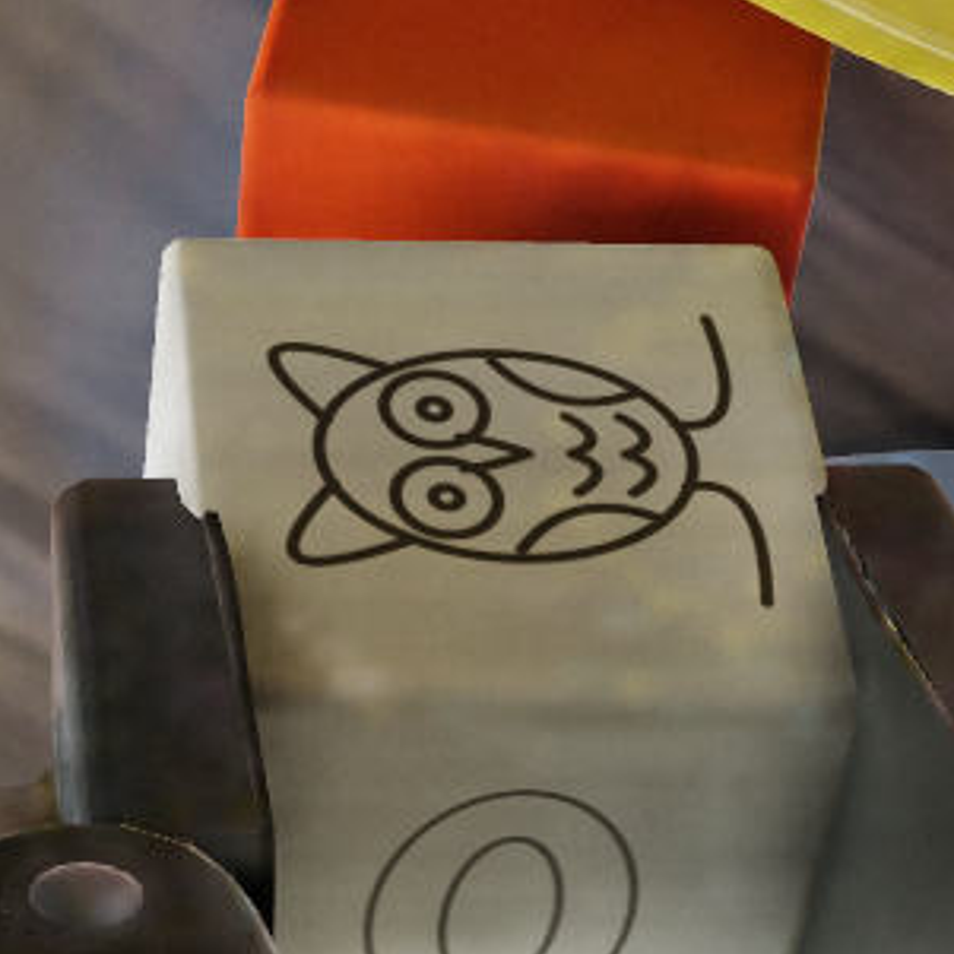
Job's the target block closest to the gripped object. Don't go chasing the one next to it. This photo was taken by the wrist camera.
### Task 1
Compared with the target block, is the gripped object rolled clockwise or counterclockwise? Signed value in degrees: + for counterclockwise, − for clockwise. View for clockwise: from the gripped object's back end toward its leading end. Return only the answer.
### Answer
-1
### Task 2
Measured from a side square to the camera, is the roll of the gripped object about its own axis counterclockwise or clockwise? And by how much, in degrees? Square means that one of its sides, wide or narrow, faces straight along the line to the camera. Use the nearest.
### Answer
12° clockwise
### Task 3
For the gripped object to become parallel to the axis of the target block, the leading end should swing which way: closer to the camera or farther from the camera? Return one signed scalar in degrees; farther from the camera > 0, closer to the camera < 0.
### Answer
0
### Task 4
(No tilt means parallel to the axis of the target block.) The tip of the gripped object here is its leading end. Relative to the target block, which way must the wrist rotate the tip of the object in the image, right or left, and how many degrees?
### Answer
Right, 14 degrees
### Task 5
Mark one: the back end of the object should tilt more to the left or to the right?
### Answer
left
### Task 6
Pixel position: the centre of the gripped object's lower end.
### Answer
[435, 452]
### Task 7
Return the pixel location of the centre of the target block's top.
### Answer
[498, 354]
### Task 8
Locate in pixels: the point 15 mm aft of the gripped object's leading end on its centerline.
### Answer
[465, 673]
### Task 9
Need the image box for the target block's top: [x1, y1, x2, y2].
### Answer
[213, 95, 820, 589]
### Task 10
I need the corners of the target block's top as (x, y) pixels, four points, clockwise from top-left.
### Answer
[241, 95], [820, 183], [731, 589], [213, 504]
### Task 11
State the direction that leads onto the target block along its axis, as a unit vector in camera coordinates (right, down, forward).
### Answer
[0.19, -0.72, 0.67]
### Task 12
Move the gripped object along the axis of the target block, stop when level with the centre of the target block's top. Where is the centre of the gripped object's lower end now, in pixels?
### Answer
[456, 347]
